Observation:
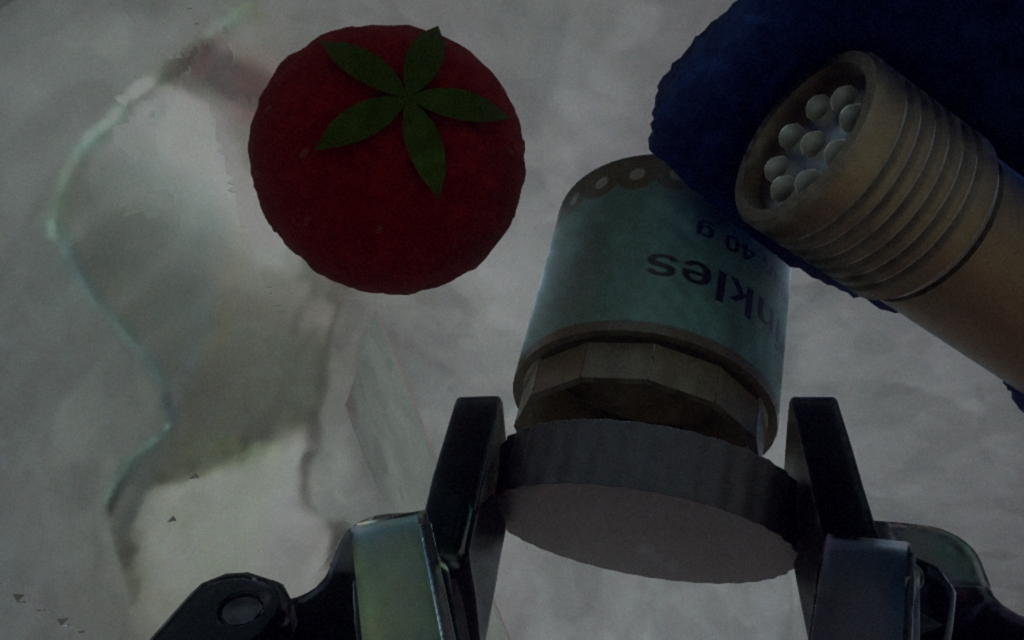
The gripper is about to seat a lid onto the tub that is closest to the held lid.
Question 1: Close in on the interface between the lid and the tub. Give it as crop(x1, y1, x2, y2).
crop(414, 30, 1024, 640)
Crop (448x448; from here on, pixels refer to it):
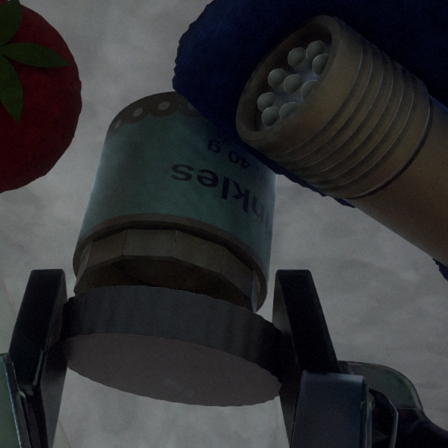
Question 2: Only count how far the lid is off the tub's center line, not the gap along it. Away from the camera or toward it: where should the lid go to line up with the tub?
Away from it
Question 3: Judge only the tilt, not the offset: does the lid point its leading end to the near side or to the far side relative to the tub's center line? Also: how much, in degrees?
10.3° to the near side
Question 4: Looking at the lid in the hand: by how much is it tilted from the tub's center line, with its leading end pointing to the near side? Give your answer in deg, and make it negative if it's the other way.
+10.3
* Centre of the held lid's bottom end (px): (171, 330)
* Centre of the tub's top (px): (162, 308)
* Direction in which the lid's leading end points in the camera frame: [0.20, -0.88, 0.44]
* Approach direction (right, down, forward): [0.22, -0.78, 0.59]
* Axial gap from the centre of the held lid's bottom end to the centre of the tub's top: 9.1 mm
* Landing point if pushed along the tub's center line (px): (177, 294)
